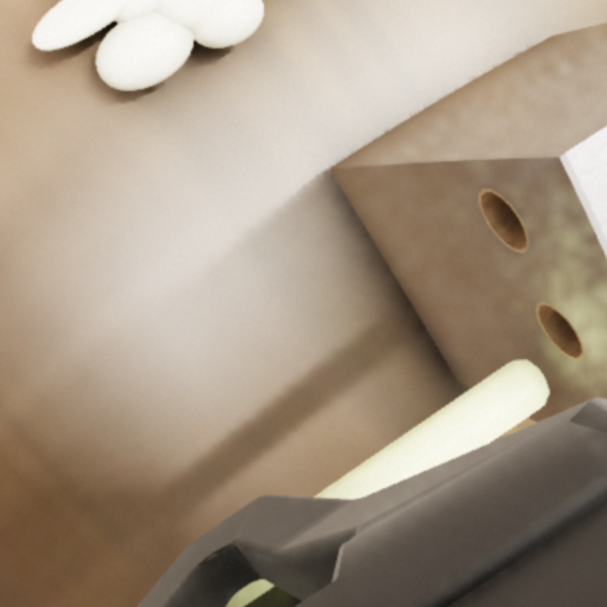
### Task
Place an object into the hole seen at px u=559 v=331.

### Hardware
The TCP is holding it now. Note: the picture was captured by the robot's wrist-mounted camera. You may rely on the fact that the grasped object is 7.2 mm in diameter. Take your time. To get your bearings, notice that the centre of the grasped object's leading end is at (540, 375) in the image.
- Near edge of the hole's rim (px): (569, 323)
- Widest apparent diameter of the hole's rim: 64 px
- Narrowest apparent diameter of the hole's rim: 24 px
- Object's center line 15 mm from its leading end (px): (447, 438)
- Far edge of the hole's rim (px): (551, 339)
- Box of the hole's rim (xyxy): [538, 305, 581, 357]
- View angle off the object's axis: 76.7°
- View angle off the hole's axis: 68.2°
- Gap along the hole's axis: 0.29 cm
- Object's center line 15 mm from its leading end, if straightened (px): (453, 443)
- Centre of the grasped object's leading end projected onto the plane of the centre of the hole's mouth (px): (556, 362)

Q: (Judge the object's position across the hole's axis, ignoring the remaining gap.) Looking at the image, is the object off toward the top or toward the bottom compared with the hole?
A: It's off toward the bottom of the image.

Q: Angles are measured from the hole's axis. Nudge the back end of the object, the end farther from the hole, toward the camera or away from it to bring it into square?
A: Toward the camera

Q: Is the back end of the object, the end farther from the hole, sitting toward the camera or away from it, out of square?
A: Away from it

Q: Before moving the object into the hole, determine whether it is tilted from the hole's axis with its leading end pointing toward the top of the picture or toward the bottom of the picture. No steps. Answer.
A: Down

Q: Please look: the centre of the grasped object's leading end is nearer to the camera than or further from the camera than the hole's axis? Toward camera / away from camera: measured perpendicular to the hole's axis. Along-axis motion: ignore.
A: Further
